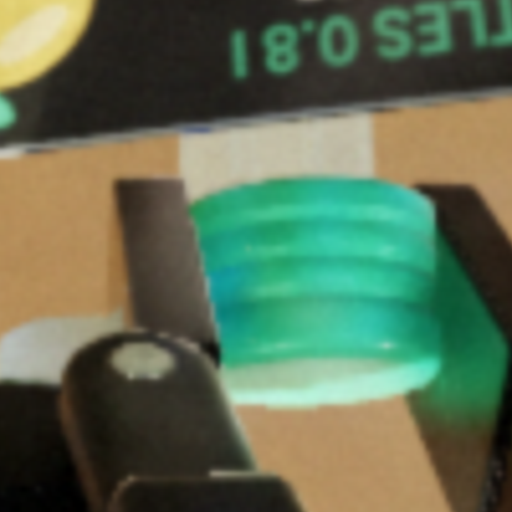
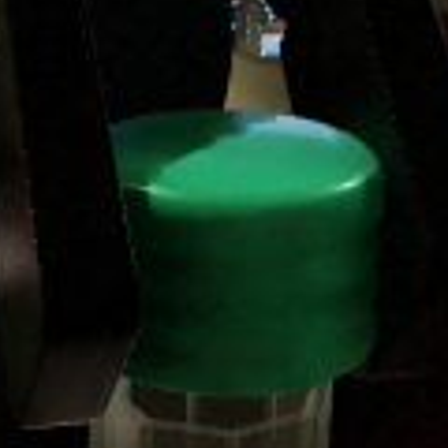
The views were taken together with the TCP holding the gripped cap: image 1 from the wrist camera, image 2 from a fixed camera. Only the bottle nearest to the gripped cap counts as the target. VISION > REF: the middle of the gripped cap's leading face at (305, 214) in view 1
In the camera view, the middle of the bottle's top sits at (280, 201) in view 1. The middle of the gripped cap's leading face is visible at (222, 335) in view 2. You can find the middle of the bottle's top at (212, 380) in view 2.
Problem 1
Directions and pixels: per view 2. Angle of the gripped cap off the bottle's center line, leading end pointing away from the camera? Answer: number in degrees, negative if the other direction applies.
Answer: 0

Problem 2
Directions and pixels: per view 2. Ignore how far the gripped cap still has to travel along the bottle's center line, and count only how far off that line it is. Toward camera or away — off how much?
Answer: 3.8 mm away from the camera.
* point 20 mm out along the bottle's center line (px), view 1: (286, 397)
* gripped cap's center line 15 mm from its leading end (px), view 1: (311, 363)
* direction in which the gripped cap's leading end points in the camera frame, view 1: [0.02, -0.95, 0.31]
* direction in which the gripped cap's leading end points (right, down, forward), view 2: [-0.03, 0.95, 0.30]
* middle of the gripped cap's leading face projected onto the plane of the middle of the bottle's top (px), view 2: (221, 361)
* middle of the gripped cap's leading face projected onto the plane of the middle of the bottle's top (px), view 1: (304, 190)
